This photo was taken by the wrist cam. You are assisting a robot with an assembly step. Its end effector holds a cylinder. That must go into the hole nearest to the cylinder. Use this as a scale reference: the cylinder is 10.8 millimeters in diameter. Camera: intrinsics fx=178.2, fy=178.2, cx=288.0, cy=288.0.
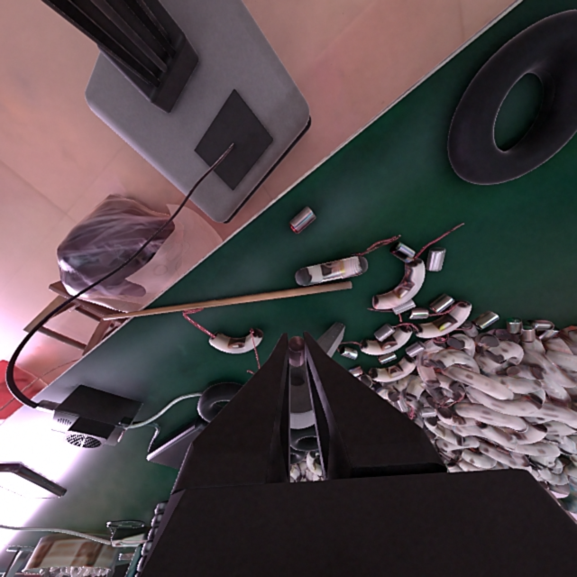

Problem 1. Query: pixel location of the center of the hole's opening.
(296, 376)

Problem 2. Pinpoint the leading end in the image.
(296, 359)

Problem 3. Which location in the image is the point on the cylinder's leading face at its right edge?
(304, 359)

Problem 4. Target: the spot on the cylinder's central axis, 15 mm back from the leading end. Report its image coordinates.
(296, 346)

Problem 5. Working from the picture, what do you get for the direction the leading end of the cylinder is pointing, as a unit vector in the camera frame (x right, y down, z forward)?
[0.00, 0.77, 0.64]

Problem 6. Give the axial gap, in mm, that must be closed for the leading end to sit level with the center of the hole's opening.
26.2 mm

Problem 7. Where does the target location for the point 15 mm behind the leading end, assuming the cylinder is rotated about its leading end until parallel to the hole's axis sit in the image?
(296, 343)

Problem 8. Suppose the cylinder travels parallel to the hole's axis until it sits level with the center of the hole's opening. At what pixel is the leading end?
(295, 382)

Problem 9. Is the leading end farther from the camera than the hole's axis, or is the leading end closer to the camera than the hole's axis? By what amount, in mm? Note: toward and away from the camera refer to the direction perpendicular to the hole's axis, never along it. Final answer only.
closer, 5.1 mm

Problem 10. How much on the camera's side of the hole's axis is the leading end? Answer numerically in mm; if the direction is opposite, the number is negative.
+5.1

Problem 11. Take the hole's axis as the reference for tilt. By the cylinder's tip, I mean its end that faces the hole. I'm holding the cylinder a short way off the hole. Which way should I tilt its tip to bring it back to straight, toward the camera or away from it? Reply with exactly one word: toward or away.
toward

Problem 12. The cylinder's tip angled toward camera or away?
away
